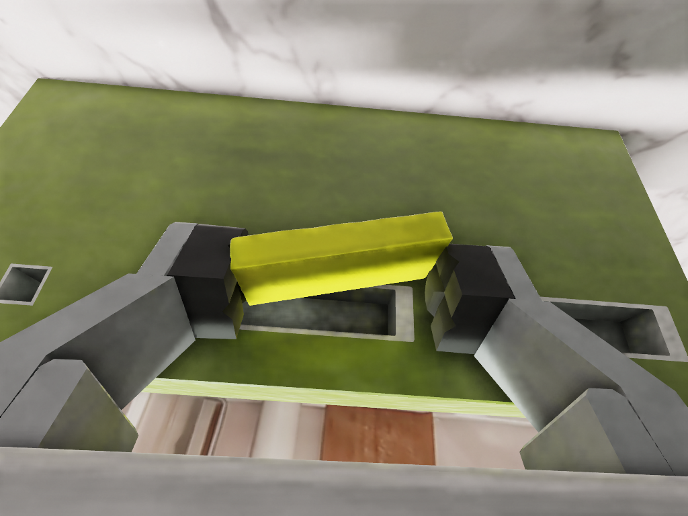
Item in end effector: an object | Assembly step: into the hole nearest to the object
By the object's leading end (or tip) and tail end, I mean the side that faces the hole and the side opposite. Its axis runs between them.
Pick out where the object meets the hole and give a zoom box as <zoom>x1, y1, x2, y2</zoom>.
<zoom>80, 116, 480, 516</zoom>
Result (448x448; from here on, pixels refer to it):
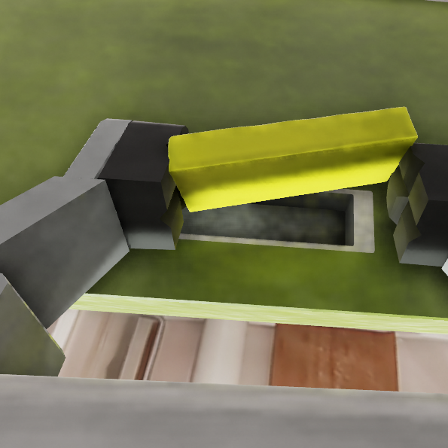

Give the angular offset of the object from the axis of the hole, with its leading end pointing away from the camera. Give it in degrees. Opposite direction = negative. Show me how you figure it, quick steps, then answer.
If it were straight, the object would be seen about 25° from end-on
It's seen about 24° from end-on
Its tail end leans 25 - 24 = 1° closer to the camera, so its leading end points farther from the camera
=> +1

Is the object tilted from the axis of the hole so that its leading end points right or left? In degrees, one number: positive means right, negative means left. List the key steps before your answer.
Leading end at [289, 182]
10 mm back along its center line: [292, 160]
If it were straight, that would be at [292, 160]
The difference has a component of 0.6 px right
At about 5.16 px/mm, that's 0.6 / 5.16 = 0.1 mm
Its tail end leans asin(0.1 / 10) = 1° that way, so its leading end points left
=> -1

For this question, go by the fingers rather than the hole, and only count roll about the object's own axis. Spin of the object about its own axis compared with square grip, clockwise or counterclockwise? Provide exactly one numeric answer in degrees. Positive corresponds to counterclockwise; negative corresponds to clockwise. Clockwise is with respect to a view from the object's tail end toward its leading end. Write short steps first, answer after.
Across its leading end, its midline runs from [188, 197] to [383, 167]
Square in the fingers, that would run from [189, 175] to [387, 188]
So it's rolled about 14° counterclockwise
=> +14

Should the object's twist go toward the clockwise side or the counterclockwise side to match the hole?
clockwise

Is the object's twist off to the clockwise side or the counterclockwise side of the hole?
counterclockwise
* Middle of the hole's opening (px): [249, 211]
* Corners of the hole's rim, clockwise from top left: [151, 178], [353, 194], [354, 246], [137, 230]
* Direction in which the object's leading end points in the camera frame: [-0.07, 0.46, 0.88]
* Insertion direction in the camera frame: [-0.06, 0.47, 0.88]
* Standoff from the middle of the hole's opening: 10.1 mm
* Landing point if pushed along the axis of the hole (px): [287, 199]
